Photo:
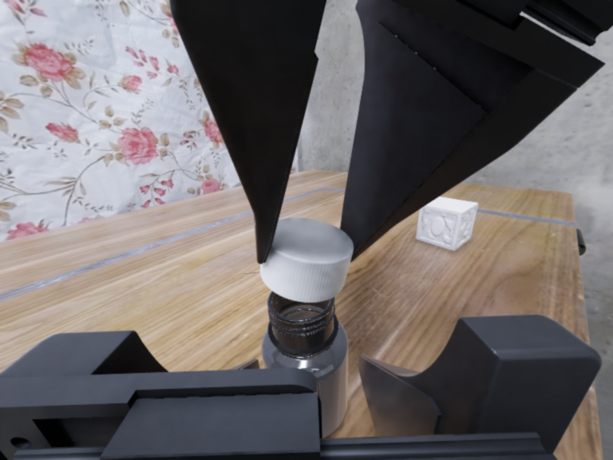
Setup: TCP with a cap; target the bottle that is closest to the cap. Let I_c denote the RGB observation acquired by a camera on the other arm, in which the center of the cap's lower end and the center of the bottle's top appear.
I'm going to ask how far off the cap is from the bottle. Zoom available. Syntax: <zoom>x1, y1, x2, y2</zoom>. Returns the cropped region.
<zoom>180, 190, 390, 400</zoom>
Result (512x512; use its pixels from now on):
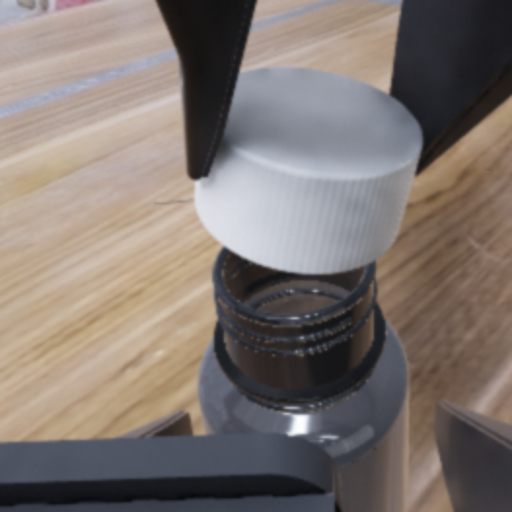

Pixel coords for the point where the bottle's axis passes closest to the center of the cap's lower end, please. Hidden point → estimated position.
[287, 184]

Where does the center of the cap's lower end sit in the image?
[298, 200]

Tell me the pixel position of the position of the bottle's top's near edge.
[298, 320]

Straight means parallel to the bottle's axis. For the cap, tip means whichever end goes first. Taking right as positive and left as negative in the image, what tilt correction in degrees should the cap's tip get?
12°

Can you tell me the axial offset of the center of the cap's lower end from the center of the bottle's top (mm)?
18

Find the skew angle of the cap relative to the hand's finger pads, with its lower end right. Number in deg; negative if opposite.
3

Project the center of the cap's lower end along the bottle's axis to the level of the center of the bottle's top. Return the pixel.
[304, 278]

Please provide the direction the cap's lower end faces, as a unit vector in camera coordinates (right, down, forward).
[-0.15, 0.89, 0.44]

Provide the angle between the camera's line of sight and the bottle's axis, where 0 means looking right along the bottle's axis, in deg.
52

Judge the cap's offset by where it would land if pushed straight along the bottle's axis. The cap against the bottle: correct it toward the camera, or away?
away

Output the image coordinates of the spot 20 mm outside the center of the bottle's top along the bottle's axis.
[286, 173]

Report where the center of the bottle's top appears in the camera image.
[293, 259]

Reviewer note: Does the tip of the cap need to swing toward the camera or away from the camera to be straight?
The tip needs to swing 4° toward the camera.

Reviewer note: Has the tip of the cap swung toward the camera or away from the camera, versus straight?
The tip has swung 4° away from the camera.

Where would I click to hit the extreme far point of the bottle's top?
[290, 212]
